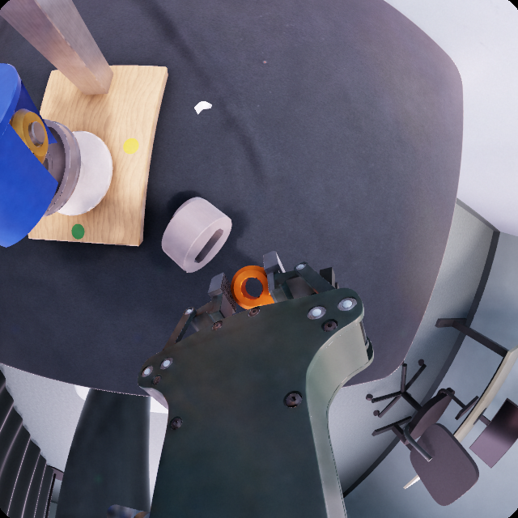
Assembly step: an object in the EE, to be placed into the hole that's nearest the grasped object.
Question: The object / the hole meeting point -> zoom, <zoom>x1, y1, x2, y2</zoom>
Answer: <zoom>140, 210, 290, 360</zoom>
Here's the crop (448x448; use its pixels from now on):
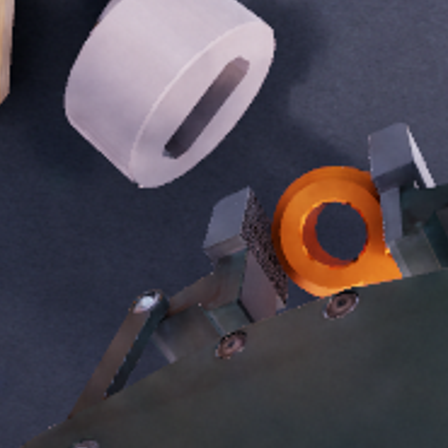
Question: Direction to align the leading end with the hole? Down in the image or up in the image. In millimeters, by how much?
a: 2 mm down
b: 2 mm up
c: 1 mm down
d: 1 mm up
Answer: b
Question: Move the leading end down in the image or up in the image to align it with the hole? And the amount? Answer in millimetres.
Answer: up, 2 mm
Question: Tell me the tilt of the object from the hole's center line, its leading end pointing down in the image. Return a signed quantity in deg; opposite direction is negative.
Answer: 1
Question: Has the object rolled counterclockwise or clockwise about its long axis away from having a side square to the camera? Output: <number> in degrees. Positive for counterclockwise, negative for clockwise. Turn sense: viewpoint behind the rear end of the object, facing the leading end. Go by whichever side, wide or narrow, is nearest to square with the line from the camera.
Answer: 11
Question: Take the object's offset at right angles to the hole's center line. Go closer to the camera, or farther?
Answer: Farther.
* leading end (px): (289,191)
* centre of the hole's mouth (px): (206,108)
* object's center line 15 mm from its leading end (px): (347,238)
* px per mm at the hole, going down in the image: 4.6
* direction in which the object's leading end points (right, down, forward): [-0.78, -0.60, 0.16]
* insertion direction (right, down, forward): [-0.77, -0.61, 0.17]
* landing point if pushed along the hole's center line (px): (194,112)
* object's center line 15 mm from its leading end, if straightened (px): (347,238)
